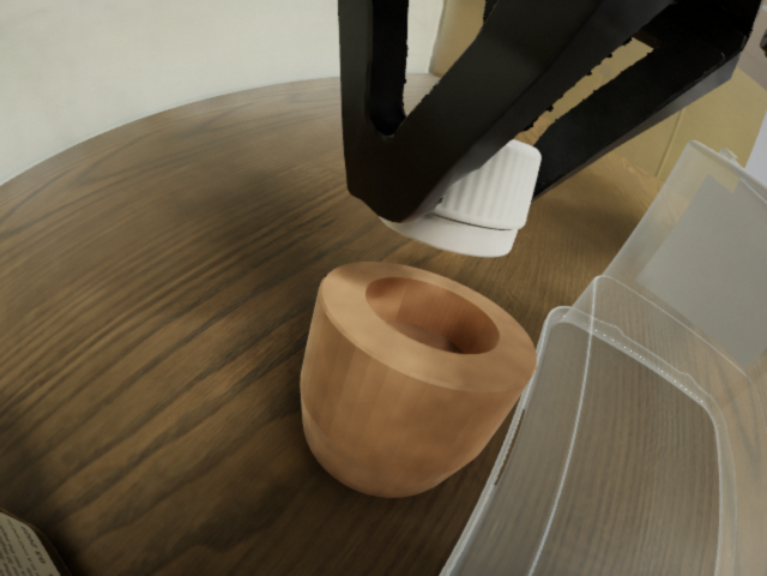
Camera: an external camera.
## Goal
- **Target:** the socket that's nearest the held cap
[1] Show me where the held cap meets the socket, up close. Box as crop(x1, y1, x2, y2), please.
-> crop(260, 110, 570, 420)
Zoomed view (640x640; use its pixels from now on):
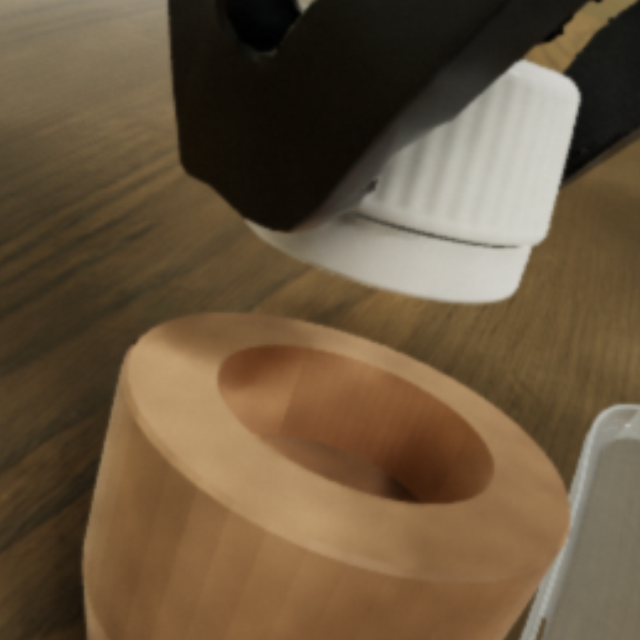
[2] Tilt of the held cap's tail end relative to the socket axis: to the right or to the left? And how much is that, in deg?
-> Left, 4 deg
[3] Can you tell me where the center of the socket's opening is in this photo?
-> (360, 413)
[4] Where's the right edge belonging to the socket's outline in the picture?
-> (494, 465)
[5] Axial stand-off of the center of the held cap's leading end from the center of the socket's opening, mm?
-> 17.6 mm
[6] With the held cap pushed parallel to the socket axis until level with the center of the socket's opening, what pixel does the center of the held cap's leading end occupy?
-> (327, 391)
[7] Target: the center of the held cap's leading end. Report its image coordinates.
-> (381, 242)
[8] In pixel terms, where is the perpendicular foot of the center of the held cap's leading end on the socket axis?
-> (419, 260)
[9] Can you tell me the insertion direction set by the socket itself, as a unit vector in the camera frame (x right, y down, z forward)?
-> [-0.28, 0.88, 0.39]
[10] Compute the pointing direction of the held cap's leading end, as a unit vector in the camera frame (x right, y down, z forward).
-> [-0.19, 0.85, 0.48]
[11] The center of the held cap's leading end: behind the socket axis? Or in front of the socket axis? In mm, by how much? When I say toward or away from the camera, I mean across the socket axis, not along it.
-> Behind, 2.2 mm
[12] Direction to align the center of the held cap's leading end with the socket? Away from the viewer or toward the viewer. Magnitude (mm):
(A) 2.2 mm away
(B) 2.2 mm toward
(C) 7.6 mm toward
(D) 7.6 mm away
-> B
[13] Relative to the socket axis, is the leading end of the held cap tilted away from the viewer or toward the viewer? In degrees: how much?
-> Away, 7 deg
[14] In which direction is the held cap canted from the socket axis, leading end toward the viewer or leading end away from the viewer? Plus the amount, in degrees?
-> Away, 7 deg
